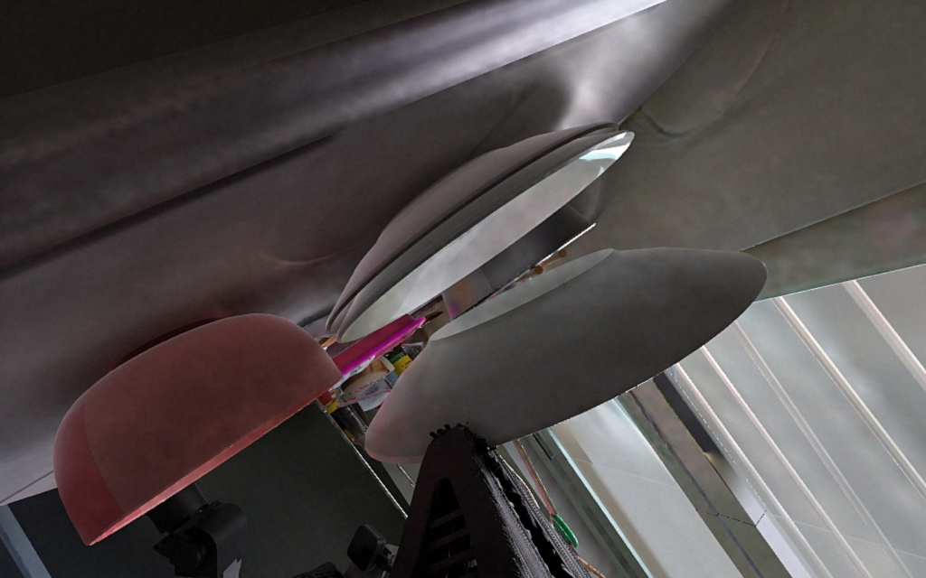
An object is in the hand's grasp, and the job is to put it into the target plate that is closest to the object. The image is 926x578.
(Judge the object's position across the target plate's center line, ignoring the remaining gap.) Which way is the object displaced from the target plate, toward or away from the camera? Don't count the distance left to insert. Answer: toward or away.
toward
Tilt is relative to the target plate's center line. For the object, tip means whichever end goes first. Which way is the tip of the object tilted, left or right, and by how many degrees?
Right, 8 degrees
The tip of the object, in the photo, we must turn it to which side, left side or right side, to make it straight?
left
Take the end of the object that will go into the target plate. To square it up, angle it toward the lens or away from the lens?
Away from the lens
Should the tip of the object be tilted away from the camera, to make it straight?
Yes
